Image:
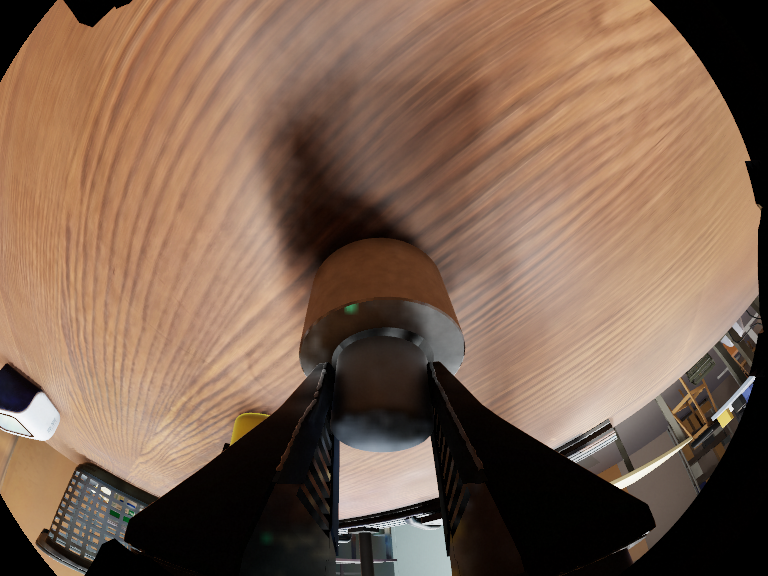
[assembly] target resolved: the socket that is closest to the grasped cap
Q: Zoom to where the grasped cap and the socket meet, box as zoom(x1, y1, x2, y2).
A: zoom(290, 310, 490, 510)
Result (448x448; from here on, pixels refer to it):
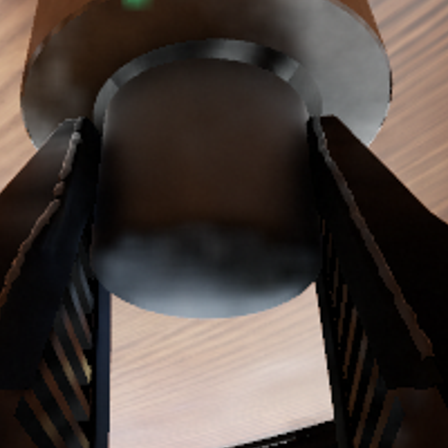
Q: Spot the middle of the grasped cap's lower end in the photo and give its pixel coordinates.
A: (206, 129)
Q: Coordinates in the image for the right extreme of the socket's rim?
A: (321, 111)
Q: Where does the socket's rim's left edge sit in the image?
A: (94, 128)
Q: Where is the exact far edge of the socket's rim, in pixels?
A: (213, 185)
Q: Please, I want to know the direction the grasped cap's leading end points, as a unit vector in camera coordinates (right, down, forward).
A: [0.00, -0.58, 0.81]
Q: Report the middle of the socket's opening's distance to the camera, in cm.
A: 10.9 cm
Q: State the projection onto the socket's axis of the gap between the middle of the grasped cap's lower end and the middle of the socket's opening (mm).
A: 1.9 mm
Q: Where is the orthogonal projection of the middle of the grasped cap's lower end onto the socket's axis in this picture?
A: (209, 130)
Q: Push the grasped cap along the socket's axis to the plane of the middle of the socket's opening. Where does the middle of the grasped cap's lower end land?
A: (206, 120)
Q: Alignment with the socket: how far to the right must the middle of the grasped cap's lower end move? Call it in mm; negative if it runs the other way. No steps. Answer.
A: 0.4
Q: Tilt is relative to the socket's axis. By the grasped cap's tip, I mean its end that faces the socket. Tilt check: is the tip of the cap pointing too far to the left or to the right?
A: right
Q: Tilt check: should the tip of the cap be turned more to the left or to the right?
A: left
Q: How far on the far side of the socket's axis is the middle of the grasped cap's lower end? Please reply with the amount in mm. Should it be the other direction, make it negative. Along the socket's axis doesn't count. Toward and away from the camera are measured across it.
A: -0.3
